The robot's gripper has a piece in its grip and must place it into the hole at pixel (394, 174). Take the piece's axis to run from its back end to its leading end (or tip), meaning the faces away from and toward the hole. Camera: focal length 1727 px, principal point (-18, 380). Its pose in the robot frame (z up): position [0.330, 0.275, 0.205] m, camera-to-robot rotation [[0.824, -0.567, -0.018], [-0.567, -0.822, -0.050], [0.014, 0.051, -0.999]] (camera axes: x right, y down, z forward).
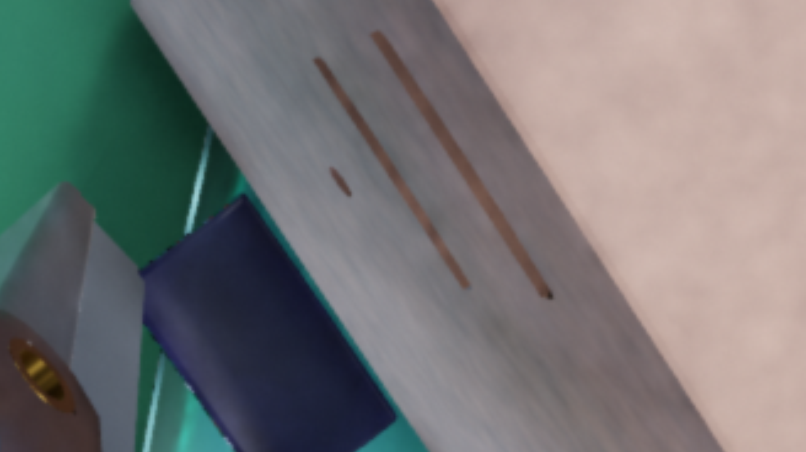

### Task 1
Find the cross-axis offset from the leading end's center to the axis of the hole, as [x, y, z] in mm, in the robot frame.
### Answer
[0.0, 6.0, -8.8]
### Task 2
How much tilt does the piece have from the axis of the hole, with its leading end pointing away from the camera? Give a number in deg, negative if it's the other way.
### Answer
0
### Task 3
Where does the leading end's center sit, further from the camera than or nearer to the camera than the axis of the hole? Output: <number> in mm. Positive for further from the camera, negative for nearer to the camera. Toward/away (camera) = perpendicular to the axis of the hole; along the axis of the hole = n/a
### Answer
-8
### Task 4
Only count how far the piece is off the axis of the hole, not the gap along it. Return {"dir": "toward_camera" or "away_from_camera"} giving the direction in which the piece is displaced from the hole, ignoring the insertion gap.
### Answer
{"dir": "toward_camera"}
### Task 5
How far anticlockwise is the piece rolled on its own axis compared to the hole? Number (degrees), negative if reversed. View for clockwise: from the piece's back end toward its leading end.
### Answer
-5
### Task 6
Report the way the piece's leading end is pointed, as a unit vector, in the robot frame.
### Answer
[1.00, 0.03, -0.01]
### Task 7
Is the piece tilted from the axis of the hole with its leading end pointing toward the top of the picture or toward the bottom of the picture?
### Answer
Up
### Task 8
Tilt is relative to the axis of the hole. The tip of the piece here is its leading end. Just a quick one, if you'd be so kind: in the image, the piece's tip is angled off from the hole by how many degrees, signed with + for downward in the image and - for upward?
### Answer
-2°
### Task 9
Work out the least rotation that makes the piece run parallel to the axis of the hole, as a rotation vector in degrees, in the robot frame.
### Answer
[0, -1, -2]
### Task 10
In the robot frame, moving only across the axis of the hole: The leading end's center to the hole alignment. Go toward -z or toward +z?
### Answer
-z
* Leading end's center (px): (322, 306)
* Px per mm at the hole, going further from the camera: 2.4
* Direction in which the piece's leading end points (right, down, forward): [0.81, -0.59, -0.01]
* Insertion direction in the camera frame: [0.82, -0.57, -0.02]
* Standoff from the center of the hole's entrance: 15 mm
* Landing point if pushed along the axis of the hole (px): (450, 219)
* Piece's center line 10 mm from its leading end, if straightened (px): (238, 364)
